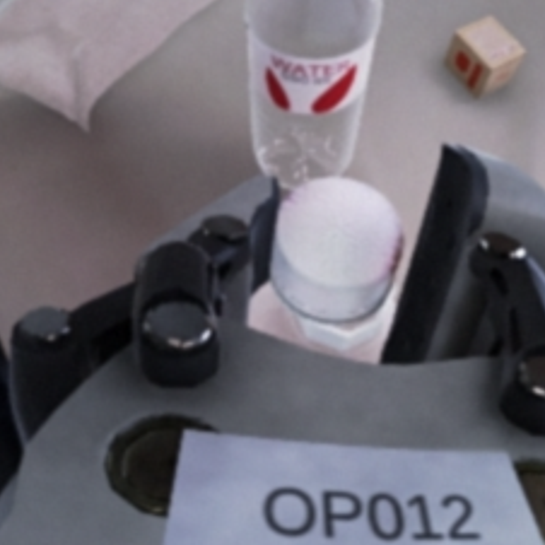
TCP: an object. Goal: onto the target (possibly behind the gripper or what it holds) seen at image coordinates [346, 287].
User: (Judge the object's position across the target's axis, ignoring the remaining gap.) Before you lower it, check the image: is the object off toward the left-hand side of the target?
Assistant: Yes
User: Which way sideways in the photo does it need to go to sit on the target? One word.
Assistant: right
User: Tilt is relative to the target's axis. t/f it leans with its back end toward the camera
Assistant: false
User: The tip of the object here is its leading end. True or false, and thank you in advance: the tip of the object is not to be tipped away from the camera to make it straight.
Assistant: False
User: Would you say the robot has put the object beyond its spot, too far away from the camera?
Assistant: Yes
